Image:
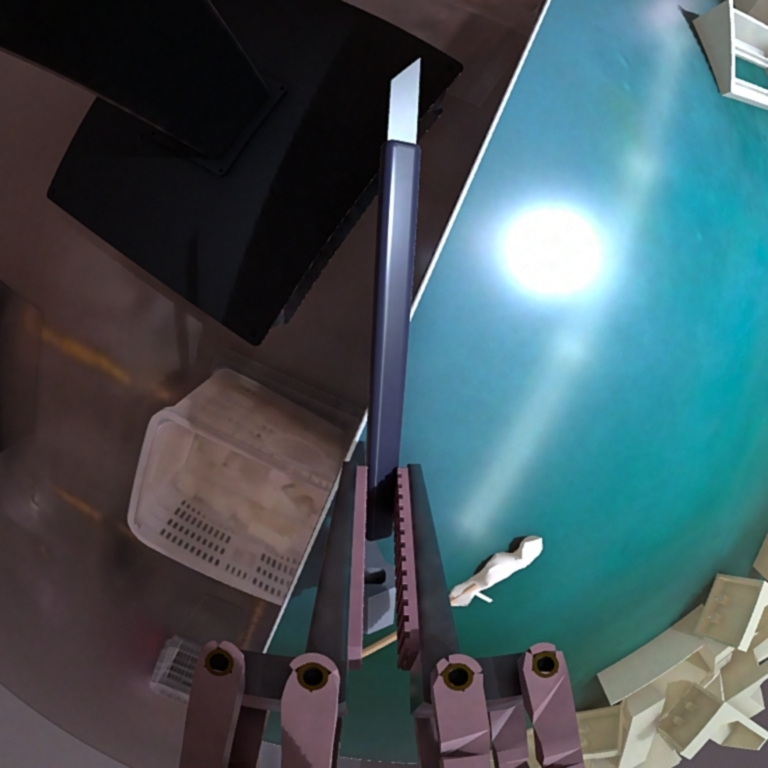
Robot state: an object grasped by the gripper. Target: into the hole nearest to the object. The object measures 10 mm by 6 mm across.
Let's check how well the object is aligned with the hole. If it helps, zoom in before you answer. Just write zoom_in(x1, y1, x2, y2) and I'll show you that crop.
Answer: zoom_in(300, 480, 450, 630)
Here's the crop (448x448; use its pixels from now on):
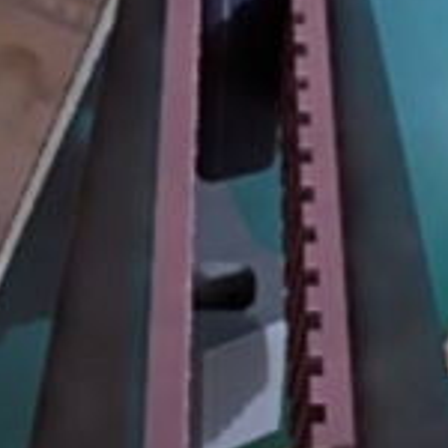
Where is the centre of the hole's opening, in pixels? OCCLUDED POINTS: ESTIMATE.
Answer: x=205, y=286
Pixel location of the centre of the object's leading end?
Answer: x=231, y=168
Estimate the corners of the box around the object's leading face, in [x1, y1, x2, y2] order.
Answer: [187, 148, 275, 190]
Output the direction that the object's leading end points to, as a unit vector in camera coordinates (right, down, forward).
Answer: [-0.06, 0.95, 0.32]
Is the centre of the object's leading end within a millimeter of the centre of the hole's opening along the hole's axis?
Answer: no
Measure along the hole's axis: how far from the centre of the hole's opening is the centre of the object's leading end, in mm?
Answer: 20 mm
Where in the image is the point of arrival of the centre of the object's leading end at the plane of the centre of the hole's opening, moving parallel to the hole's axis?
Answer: x=227, y=287
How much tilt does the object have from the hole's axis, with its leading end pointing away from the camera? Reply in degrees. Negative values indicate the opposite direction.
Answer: +2
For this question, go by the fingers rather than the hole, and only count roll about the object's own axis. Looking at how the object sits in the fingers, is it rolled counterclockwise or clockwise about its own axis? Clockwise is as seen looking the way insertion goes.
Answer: counterclockwise
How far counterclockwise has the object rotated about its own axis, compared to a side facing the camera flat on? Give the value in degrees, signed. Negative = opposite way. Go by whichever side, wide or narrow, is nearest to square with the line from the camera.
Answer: +24
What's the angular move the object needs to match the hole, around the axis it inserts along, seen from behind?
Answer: 22 degrees clockwise
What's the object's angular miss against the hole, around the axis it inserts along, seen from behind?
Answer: 22 degrees counterclockwise
